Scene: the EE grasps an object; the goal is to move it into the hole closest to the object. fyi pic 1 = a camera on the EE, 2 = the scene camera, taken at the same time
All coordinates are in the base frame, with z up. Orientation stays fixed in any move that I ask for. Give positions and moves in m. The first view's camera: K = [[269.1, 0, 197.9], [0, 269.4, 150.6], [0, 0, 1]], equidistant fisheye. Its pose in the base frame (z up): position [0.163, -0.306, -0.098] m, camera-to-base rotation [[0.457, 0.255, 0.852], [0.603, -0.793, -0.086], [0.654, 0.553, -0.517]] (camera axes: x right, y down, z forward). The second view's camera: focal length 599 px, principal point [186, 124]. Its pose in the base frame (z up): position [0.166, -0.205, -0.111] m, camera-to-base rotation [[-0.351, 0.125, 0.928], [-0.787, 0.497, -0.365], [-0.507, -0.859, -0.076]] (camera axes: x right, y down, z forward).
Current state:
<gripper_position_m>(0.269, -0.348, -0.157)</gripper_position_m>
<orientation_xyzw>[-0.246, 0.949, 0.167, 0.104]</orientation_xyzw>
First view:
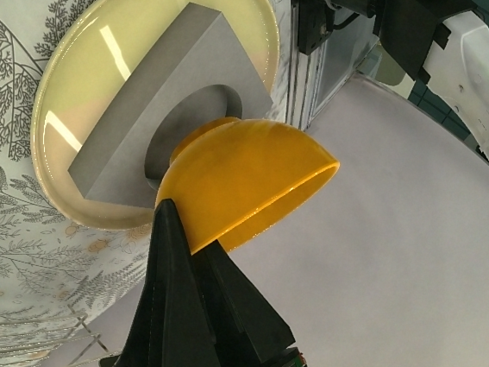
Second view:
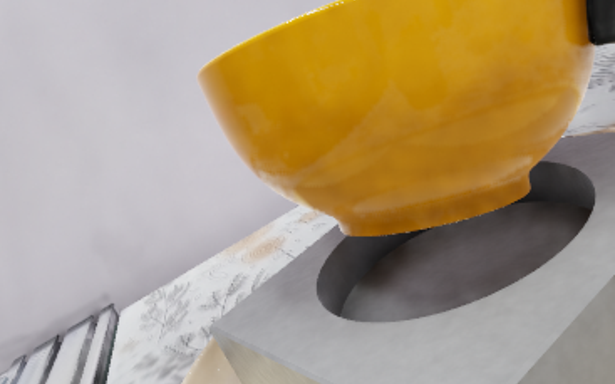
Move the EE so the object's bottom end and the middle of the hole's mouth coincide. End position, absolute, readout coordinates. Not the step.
(0.274, -0.350, -0.167)
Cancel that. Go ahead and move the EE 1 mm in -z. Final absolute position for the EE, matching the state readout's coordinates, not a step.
(0.269, -0.348, -0.158)
